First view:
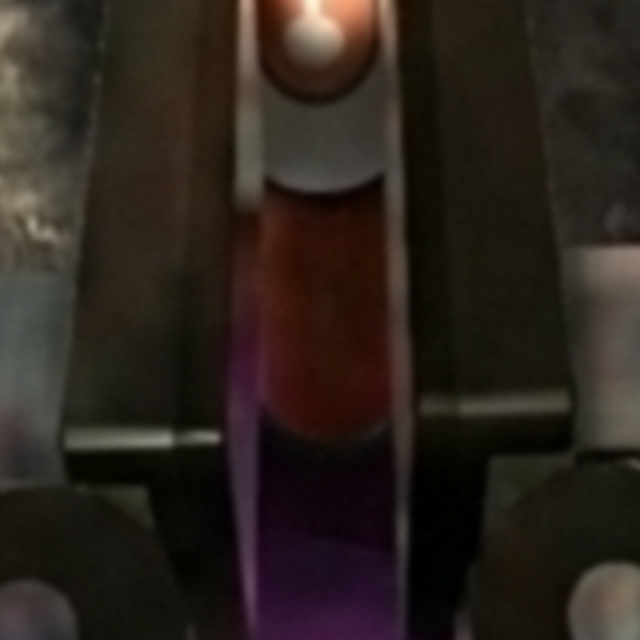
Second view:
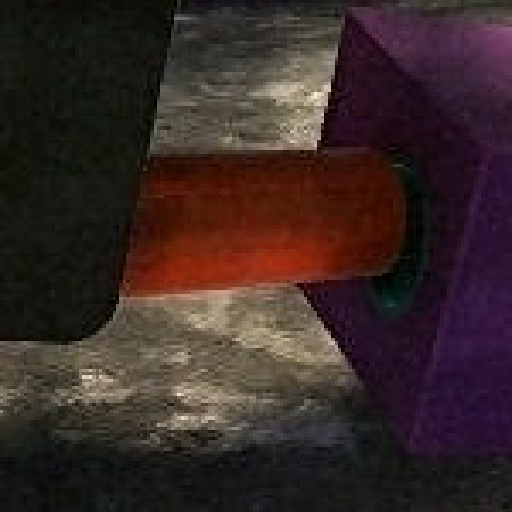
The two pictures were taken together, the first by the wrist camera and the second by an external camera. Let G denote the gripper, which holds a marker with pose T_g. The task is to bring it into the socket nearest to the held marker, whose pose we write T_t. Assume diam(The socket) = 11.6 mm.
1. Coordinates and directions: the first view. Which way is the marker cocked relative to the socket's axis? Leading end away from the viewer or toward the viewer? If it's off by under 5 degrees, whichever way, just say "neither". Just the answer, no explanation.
neither
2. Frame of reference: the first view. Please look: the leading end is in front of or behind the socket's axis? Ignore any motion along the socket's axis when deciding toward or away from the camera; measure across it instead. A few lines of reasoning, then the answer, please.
The first view: leading end at [331, 380], socket at [321, 374]
The second view: leading end at [374, 212], socket at [394, 235]
Let g be the gap along the axis, d the offset away from the first view's camera, and s the offset to the right in the first view
s ≈ 0.8 mm
In the first view it looks -0.2 mm out along the axis: 0.58 g + 0.82 d = -0.2
In the second view it looks 1.7 mm out along the axis: 0.92 g + 0.22 d + 0.34 s = 1.7
Solving: g = 1.9 mm, d = -1.6 mm
Answer: in front
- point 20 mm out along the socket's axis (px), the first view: [370, 189]
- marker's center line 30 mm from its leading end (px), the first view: [320, 57]
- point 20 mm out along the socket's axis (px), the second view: [151, 220]
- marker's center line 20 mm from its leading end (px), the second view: [142, 225]
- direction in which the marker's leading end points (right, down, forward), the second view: [0.80, -0.13, 0.59]
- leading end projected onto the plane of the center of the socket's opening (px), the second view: [396, 213]
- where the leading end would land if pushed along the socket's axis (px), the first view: [326, 397]
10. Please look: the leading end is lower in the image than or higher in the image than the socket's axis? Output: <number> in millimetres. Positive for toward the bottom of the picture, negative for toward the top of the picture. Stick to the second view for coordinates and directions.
-1.8
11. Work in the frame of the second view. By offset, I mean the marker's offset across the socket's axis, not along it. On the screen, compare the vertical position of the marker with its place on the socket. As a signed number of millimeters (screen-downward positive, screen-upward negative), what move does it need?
+1.8 mm
